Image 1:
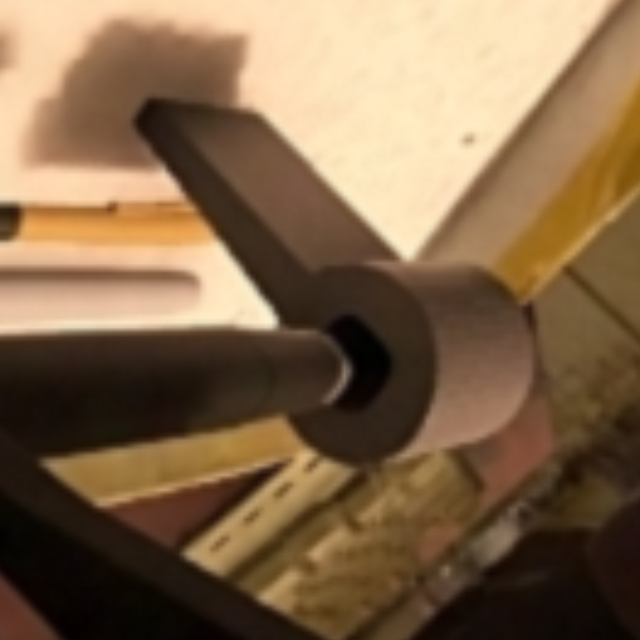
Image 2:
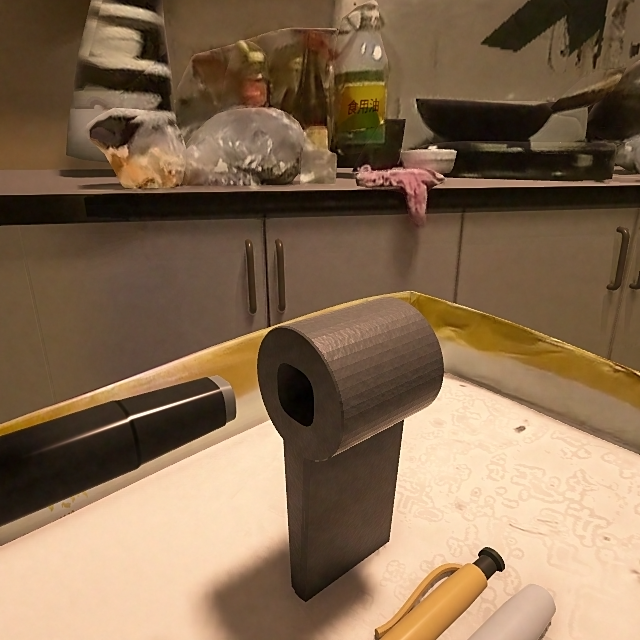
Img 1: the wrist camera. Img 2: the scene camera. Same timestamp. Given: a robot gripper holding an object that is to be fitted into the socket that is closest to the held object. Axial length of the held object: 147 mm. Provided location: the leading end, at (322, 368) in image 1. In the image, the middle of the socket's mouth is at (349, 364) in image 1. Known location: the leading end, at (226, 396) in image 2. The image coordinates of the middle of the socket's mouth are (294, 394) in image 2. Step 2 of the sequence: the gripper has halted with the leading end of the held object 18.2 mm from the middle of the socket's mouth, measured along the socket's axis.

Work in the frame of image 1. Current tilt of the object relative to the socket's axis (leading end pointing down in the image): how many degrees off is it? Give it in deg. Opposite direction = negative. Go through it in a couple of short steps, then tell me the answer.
Leading end at (322, 368)
50 mm back along its center line: (128, 387)
If it were straight, that would be at (129, 394)
The difference has a component of 7.2 px up in the image
At about 7.01 px/mm, that's 7.2 / 7.01 = 1.0 mm
Its back end leans asin(1.0 / 50) = 1° that way, so its leading end points down in the image
Answer: 1

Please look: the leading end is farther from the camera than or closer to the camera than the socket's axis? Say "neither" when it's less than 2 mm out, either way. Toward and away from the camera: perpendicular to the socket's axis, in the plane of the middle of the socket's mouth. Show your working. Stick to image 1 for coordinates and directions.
Image 1: leading end at (322, 368), socket at (349, 364)
Image 2: leading end at (226, 396), socket at (294, 394)
Let g be the gap along the axis, d the offset away from image 1's camera, and s the offset downward in image 1
s ≈ 0.1 mm
In image 1 it looks 4.9 mm out along the axis: 0.55 g + 0.84 d = 4.9
In image 2 it looks 16.4 mm out along the axis: 0.85 g - 0.15 d - 0.5 s = 16.4
Solving: g = 18.3 mm, d = -6.1 mm
Answer: closer

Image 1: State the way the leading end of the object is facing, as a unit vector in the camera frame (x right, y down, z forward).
[0.59, 0.09, 0.80]

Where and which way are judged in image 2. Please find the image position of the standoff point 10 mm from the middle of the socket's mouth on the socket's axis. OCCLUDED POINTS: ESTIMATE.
(264, 406)

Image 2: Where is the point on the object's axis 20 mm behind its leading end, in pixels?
(150, 425)

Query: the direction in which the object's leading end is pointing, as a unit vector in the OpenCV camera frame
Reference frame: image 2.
[0.77, -0.24, 0.59]

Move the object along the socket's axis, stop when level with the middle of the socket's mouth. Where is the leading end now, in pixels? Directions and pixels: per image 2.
(284, 375)

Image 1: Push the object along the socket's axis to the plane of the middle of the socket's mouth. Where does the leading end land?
(376, 361)
